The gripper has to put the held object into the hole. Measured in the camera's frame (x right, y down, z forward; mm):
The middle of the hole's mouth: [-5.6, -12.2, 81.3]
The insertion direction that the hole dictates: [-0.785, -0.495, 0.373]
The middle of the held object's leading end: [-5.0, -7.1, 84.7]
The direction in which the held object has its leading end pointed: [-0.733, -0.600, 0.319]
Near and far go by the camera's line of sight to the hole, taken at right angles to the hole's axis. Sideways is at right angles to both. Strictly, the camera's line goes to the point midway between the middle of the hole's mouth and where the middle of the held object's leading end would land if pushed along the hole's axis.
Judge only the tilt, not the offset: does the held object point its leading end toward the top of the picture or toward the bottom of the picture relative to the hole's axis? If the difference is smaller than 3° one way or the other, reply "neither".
up
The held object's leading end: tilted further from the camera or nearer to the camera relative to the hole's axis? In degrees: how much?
nearer, 3°
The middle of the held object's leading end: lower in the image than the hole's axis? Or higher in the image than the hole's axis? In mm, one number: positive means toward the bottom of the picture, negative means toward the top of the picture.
4.4
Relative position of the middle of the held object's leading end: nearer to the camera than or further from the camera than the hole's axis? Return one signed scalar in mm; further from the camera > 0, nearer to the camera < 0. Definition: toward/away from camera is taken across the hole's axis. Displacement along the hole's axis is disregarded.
4.1
